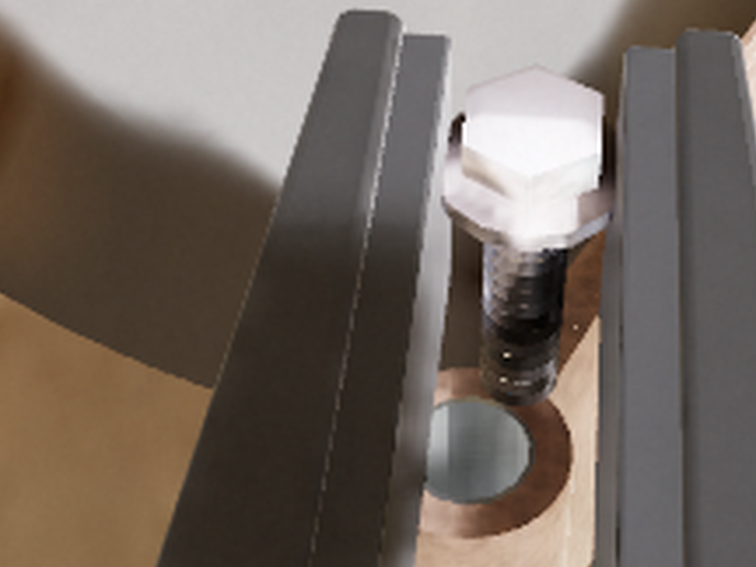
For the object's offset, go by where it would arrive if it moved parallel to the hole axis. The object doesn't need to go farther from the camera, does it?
No, it doesn't.
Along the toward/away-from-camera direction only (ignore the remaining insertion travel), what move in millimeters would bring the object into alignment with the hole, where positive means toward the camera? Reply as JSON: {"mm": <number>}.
{"mm": 4.5}
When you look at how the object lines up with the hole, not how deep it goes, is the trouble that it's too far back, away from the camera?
Yes
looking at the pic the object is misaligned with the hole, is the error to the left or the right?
to the right
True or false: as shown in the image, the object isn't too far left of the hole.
True
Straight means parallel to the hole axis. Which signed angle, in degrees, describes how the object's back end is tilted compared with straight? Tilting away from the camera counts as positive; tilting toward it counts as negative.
-3°
